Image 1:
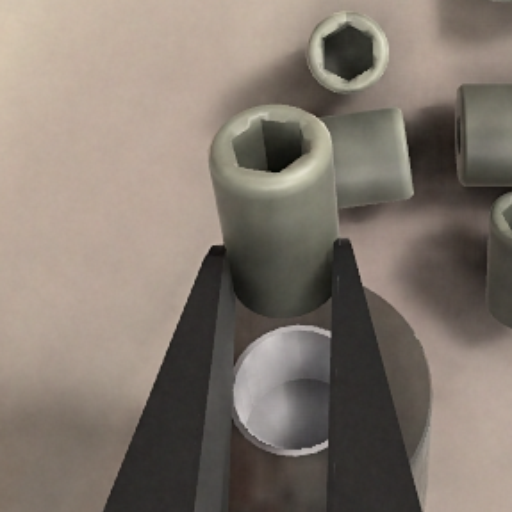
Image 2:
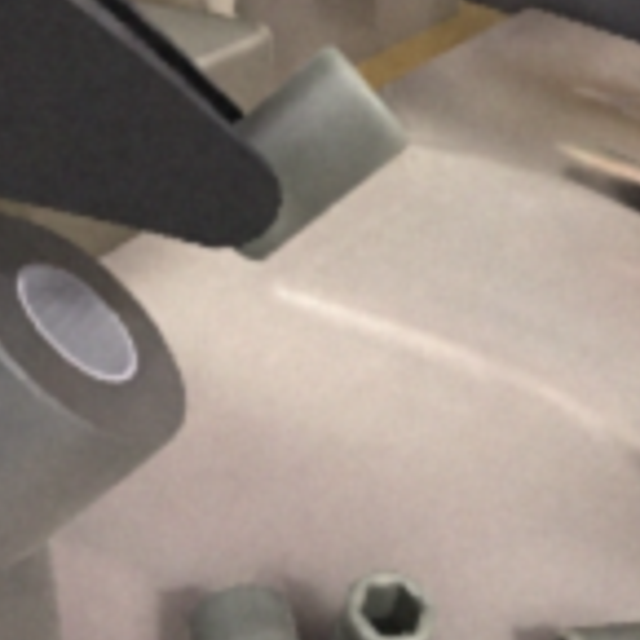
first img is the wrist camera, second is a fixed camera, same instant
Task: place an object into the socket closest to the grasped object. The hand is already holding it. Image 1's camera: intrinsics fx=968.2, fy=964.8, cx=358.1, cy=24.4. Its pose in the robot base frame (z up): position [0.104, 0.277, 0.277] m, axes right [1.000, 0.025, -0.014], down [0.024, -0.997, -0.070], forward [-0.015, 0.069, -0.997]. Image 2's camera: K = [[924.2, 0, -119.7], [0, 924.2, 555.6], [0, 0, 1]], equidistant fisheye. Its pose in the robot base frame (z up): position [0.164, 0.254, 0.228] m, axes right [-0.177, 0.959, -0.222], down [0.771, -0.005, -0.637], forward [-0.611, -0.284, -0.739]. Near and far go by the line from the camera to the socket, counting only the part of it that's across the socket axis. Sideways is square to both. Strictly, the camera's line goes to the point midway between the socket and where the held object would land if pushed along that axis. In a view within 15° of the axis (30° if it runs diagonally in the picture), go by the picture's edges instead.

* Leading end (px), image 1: (287, 277)
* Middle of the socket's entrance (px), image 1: (296, 387)
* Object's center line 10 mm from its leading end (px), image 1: (276, 199)
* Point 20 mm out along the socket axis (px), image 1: (280, 270)
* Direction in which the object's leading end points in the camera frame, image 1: [0.04, 0.80, 0.60]
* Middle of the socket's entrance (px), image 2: (78, 320)
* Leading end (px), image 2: (218, 218)
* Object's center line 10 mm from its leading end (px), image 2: (310, 142)
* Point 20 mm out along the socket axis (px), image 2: (236, 163)
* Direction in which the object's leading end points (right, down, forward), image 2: [-0.59, 0.46, 0.67]
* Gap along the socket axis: 15.4 mm
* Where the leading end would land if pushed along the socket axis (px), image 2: (99, 334)
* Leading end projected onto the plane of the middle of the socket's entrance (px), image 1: (298, 364)

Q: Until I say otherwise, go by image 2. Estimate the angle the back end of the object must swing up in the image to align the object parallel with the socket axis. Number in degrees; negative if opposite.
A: 4.2

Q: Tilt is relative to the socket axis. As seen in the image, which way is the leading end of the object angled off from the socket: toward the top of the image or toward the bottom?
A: top

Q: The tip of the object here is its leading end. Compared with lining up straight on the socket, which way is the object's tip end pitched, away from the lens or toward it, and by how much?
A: Toward the lens, 3.3°

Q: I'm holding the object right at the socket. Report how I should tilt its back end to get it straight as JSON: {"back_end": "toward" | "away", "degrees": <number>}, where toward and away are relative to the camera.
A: {"back_end": "toward", "degrees": 3.3}

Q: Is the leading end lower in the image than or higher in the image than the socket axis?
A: Lower

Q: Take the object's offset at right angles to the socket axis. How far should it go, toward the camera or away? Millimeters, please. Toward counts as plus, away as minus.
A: +1.0 mm

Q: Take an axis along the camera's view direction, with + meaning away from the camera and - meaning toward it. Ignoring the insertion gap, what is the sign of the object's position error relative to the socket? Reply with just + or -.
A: +
